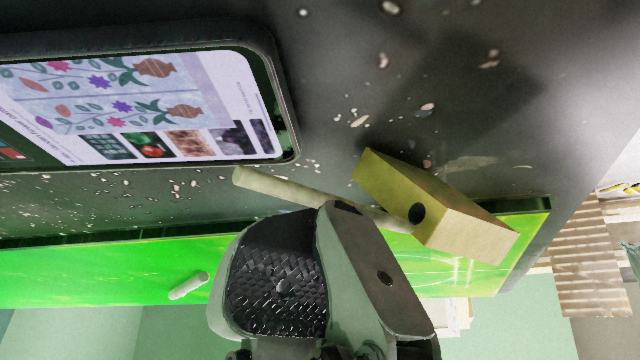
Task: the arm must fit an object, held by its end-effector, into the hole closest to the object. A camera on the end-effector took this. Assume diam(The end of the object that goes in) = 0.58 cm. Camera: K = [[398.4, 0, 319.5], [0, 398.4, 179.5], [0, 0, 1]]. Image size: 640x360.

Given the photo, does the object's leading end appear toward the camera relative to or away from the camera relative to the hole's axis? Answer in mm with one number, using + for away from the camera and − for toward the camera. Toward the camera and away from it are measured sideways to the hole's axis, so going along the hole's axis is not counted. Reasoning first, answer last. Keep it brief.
Leading end at [412, 228], hole at [416, 213]
Gap along the axis ≈ 1.6 mm
Pushed straight in, it lands at [415, 229]
Its miss has a component of 3.7 px toward the camera
Scale that way ≈ 1.97 px/mm
Offset = 3.7 / 1.97 = 1.9 mm
Answer: -1.9
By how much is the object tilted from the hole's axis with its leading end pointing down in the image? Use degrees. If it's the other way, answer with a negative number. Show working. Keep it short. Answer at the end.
Leading end at [412, 228]
50 mm back along its center line: [300, 194]
If it were straight, that would be at [300, 196]
The difference has a component of 1.5 px up in the image
At about 3.24 px/mm, that's 1.5 / 3.24 = 0.5 mm
Its back end leans asin(0.5 / 50) = 1° that way, so its leading end points down in the image
Answer: 1
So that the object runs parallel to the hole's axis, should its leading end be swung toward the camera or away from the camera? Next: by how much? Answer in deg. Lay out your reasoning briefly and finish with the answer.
If it were straight, the object would be seen about 44° from end-on
It's seen about 44° from end-on
Its back end leans 44 - 44 = 0°
Answer: 0°
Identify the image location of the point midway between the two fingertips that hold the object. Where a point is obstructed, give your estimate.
[335, 195]
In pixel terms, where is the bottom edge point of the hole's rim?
[413, 223]
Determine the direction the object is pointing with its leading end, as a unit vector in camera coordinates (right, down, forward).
[0.81, 0.28, 0.52]
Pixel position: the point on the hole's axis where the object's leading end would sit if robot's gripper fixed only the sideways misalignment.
[413, 212]
